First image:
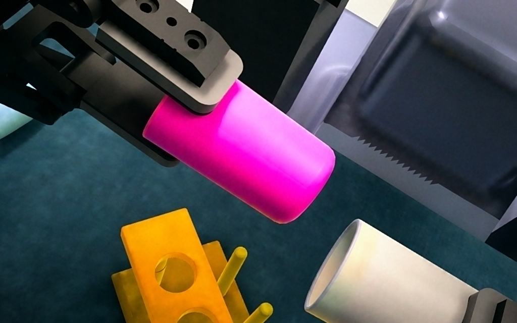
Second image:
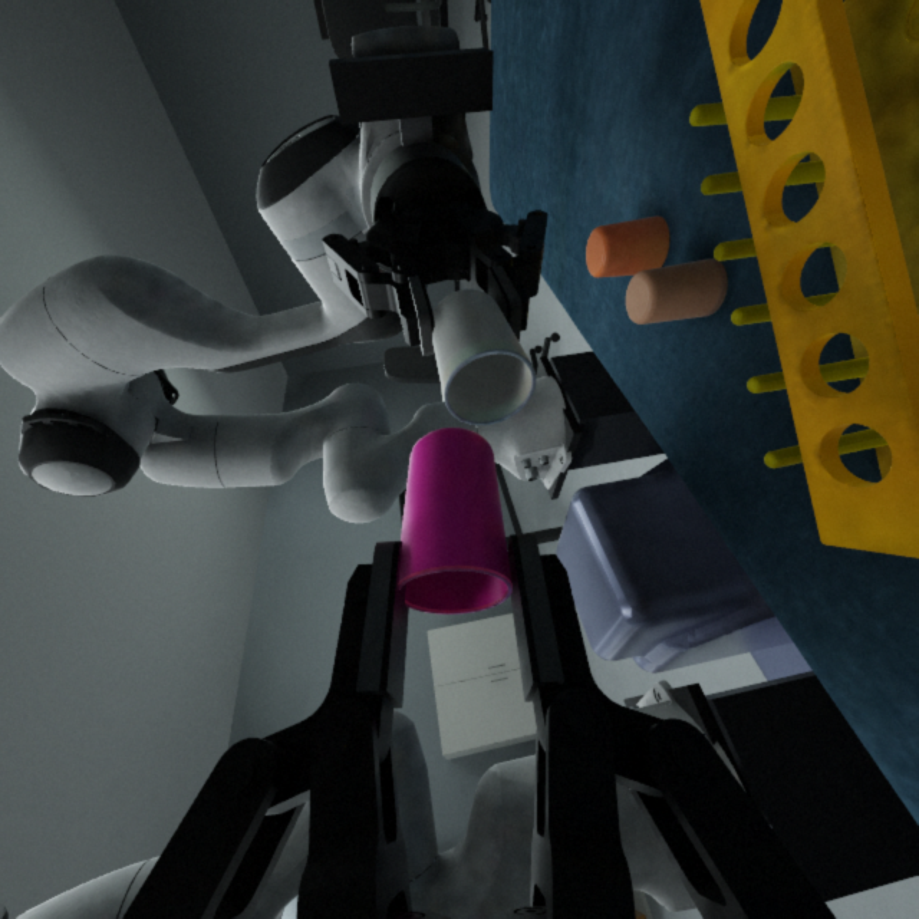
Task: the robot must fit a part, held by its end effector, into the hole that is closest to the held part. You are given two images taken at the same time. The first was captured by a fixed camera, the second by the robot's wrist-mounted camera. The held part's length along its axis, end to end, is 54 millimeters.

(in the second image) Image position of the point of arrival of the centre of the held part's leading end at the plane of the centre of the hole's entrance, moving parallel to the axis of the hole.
[443, 416]
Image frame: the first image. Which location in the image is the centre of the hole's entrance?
[331, 263]
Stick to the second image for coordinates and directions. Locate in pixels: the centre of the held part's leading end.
[451, 451]
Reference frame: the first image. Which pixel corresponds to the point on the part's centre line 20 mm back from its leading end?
[262, 154]
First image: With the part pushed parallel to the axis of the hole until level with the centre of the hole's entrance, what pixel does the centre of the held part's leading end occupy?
[362, 221]
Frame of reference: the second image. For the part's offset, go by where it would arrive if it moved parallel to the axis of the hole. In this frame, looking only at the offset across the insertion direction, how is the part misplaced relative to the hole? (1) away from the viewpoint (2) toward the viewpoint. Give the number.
1
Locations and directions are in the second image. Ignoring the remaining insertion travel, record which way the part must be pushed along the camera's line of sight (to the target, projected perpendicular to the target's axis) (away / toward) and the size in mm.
Toward, 4.9 mm
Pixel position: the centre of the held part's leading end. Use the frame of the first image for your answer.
[312, 191]
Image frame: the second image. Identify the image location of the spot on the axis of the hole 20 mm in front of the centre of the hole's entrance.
[504, 427]
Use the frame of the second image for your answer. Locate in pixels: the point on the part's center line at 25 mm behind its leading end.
[453, 509]
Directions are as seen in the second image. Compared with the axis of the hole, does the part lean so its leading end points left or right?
Right
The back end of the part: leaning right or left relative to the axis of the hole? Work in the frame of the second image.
Left
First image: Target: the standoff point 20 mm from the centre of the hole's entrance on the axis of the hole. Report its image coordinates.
[280, 232]
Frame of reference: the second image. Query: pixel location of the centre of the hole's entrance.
[490, 391]
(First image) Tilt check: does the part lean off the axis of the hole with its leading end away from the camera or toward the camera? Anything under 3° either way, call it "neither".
Away
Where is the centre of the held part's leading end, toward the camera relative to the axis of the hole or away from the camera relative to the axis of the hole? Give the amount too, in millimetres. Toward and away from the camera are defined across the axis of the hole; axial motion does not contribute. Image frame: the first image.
11.8 mm toward
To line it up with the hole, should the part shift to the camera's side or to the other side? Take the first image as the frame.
the other side
